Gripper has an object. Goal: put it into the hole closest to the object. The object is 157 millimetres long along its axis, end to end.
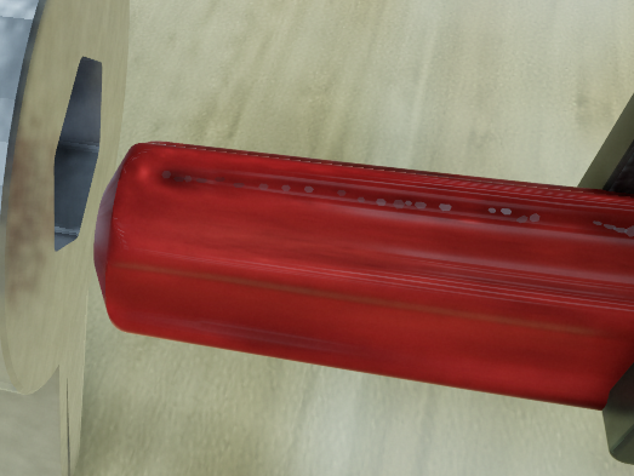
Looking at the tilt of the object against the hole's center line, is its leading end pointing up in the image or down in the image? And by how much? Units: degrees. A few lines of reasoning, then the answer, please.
Leading end at [99, 227]
50 mm back along its center line: [485, 280]
If it were straight, that would be at [482, 291]
The difference has a component of 11.7 px up in the image
At about 7.87 px/mm, that's 11.7 / 7.87 = 1.5 mm
Its rear end leans asin(1.5 / 50) = 2° that way, so its leading end points down in the image
Answer: 2° down

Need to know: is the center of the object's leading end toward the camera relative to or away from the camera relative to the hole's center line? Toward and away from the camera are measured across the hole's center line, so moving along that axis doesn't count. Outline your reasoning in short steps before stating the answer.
Leading end at [99, 227], hole at [79, 153]
Gap along the axis ≈ 4.8 mm
Pushed straight in, it lands at [65, 222]
Its miss has a component of 2.8 px toward the camera
Scale that way ≈ 1.42 px/mm
Offset = 2.8 / 1.42 = 2.0 mm
Answer: toward

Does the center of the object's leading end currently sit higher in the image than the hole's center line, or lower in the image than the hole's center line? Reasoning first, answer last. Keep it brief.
Leading end at [99, 227], hole at [79, 153]
Gap along the axis ≈ 4.8 mm
Pushed straight in, it lands at [65, 222]
Its miss has a component of 69.7 px down in the image
Scale that way ≈ 7.02 px/mm
Offset = 69.7 / 7.02 = 9.9 mm
Answer: lower
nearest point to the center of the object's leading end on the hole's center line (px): [112, 158]
